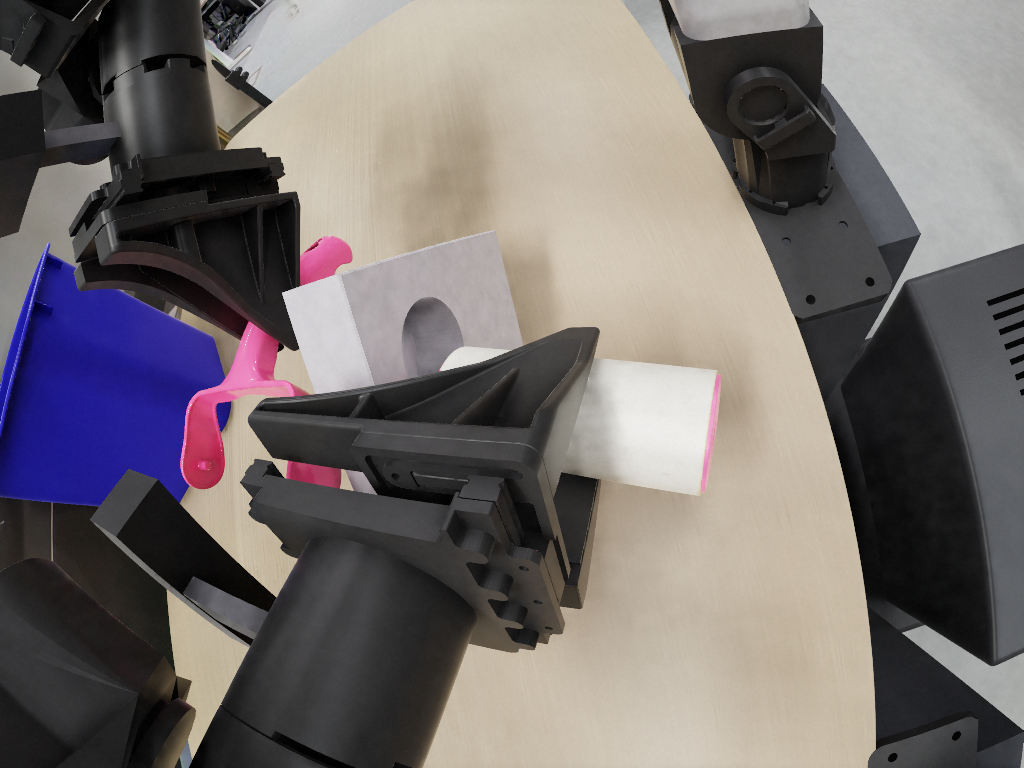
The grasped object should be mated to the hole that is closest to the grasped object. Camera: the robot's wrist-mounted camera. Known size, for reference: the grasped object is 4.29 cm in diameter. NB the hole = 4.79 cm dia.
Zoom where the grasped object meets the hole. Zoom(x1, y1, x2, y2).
zoom(280, 90, 810, 620)
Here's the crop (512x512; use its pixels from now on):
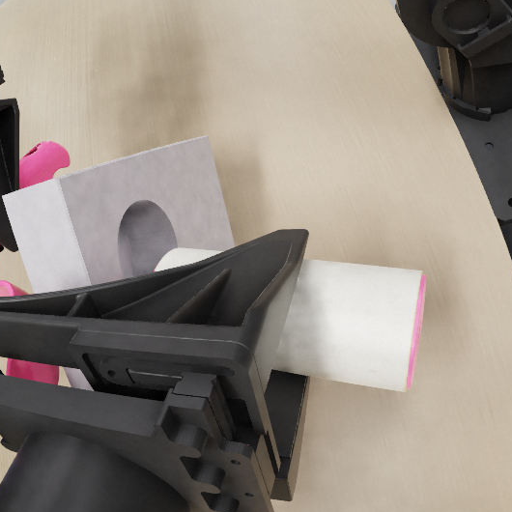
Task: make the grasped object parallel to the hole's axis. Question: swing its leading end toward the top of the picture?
no
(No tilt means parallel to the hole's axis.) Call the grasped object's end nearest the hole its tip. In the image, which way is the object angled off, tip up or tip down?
Tip up
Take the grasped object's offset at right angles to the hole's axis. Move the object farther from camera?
Yes
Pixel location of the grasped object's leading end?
(173, 298)
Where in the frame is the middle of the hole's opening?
(150, 251)
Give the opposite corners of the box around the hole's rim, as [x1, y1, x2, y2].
[117, 199, 178, 303]
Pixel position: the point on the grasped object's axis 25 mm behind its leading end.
(226, 305)
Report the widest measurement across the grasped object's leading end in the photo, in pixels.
101 px
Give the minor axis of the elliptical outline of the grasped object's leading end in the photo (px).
54 px
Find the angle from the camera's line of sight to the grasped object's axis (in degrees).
58 degrees
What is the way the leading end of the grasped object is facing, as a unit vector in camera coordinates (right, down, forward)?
[-0.89, -0.11, 0.44]
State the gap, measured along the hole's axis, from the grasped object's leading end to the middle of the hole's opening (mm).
16 mm
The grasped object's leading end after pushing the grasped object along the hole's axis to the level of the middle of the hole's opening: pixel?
(144, 300)
